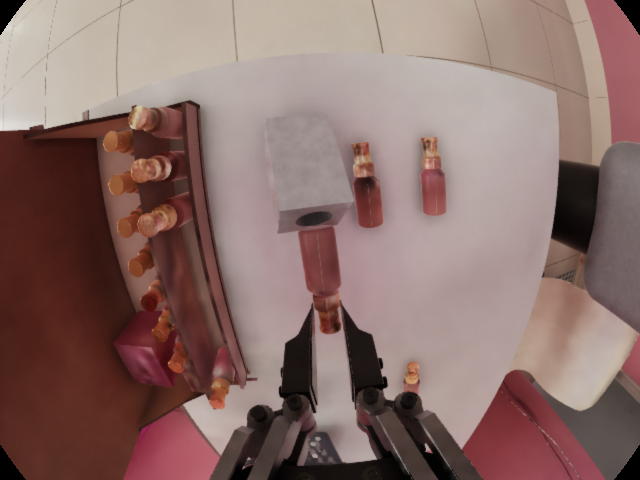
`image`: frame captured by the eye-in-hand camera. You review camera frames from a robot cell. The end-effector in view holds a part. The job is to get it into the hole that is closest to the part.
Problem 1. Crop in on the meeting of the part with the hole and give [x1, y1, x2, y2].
[210, 150, 430, 370]
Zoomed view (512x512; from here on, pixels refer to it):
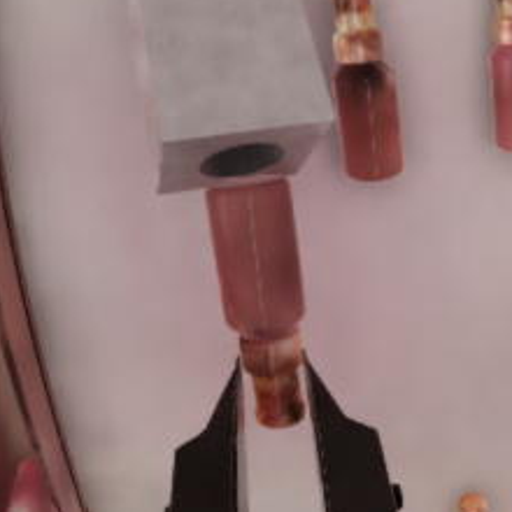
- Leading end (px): [245, 179]
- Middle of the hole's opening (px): [241, 161]
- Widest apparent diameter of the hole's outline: 88 px
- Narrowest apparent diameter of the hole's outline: 29 px
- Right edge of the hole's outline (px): [285, 151]
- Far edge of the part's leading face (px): [246, 174]
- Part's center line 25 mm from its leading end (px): [262, 288]
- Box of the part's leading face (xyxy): [203, 171, 288, 188]
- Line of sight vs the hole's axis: 71°
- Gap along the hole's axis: 6 mm
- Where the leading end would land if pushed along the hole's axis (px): [240, 154]
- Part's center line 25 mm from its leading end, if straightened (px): [270, 292]
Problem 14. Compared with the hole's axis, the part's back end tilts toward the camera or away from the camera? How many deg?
25° away
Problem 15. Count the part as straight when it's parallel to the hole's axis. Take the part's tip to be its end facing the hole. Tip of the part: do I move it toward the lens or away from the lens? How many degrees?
Away from the lens, 25°
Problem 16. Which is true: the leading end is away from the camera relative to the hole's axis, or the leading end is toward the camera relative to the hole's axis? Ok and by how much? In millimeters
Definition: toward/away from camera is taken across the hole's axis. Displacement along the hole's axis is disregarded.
4 mm toward
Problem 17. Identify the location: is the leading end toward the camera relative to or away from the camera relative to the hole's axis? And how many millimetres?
4 mm toward
